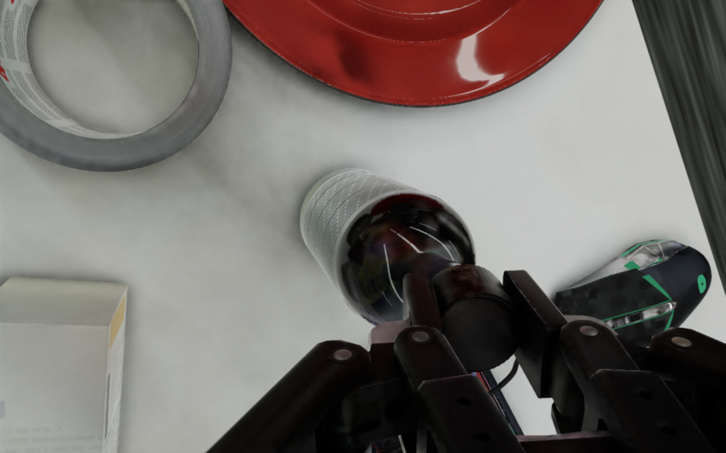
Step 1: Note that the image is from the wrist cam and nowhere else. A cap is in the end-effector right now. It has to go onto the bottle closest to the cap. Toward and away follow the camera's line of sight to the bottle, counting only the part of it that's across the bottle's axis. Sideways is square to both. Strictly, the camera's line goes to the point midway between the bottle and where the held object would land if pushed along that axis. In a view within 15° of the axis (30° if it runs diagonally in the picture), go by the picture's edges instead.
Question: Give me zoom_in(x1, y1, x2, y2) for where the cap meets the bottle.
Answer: zoom_in(390, 210, 550, 370)
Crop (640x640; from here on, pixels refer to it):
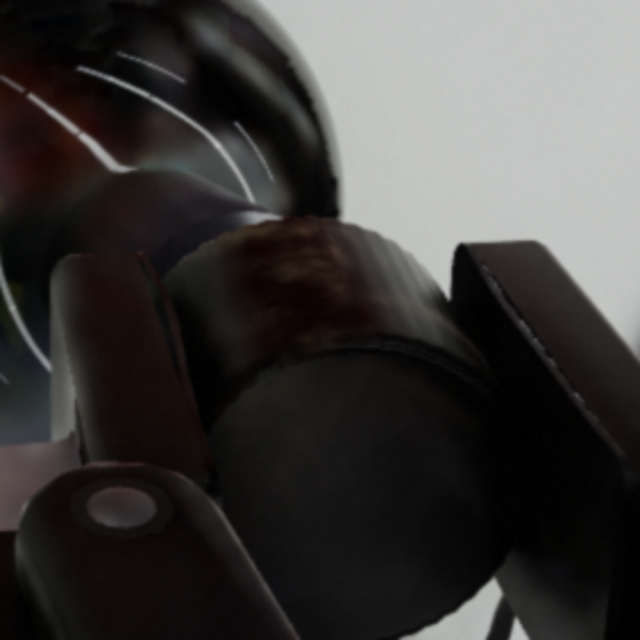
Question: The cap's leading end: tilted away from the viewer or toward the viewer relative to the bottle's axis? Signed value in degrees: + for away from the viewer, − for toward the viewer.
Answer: 7
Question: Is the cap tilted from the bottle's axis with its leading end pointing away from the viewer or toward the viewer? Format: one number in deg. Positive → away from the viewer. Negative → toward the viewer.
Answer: 7
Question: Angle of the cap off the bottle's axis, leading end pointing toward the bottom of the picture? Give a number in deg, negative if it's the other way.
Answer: -15
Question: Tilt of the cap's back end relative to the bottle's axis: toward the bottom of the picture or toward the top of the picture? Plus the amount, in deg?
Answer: Down, 15 degrees
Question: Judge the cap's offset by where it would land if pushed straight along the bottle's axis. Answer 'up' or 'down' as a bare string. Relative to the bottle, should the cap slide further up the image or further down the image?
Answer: down
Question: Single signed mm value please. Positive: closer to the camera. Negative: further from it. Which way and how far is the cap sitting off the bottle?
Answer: 1.4
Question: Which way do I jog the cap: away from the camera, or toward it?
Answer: away
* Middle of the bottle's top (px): (232, 336)
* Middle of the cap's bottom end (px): (289, 366)
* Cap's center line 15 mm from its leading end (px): (331, 465)
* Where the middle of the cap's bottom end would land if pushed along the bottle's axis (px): (227, 319)
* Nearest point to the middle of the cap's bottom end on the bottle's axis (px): (294, 384)
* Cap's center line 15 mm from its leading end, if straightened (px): (383, 438)
